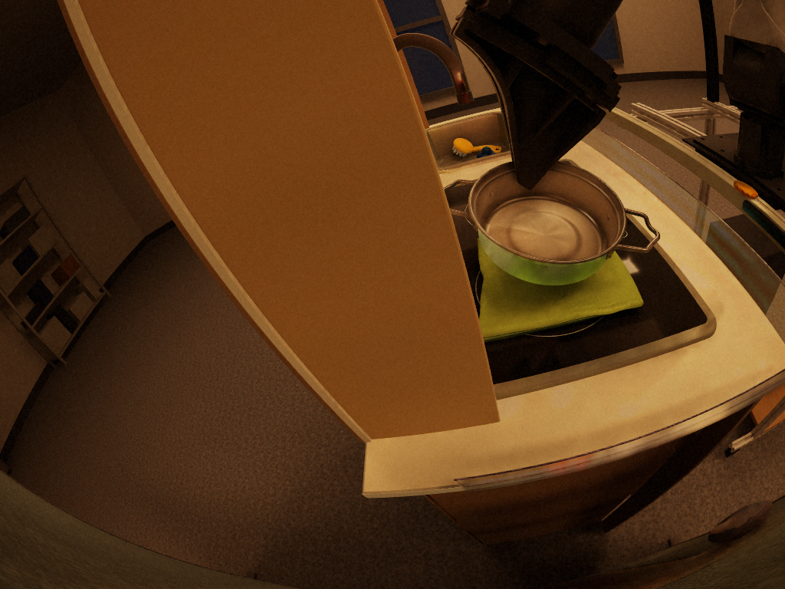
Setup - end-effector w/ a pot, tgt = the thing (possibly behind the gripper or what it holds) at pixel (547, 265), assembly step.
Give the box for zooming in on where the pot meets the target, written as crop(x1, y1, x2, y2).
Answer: crop(420, 110, 730, 420)
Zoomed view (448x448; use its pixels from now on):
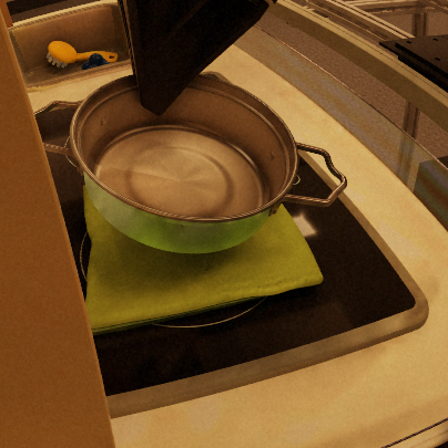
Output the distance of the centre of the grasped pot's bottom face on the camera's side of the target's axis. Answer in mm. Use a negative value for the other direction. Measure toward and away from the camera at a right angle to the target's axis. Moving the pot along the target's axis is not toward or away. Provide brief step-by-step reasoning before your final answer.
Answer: Leading end at (179, 183), target at (184, 224)
Gap along the axis ≈ 23.6 mm
Pushed straight on, it lands at (182, 222)
Its miss has a component of 1.9 px away from the camera
Scale that way ≈ 1.32 px/mm
Offset = 1.9 / 1.32 = 1.4 mm
Answer: -1.4
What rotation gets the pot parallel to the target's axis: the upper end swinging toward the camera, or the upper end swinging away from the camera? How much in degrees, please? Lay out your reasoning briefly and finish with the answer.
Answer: If it were straight, the pot would be seen about 55° from end-on
It's seen about 47° from end-on
Its upper end leans 55 - 47 = 8° toward the camera, so its leading end points away from the camera
Answer: 8 degrees away
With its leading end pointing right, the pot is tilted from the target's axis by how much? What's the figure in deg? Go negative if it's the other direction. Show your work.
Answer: Leading end at (179, 183)
20 mm back along its center line: (184, 149)
If it were straight, that would be at (175, 145)
The difference has a component of 7.7 px right
At about 2.26 px/mm, that's 7.7 / 2.26 = 3.4 mm
Its upper end leans asin(3.4 / 20) = 10° that way, so its leading end points left
Answer: -10
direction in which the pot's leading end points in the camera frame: [0.21, 0.60, 0.77]
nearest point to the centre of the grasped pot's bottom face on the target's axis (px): (181, 184)
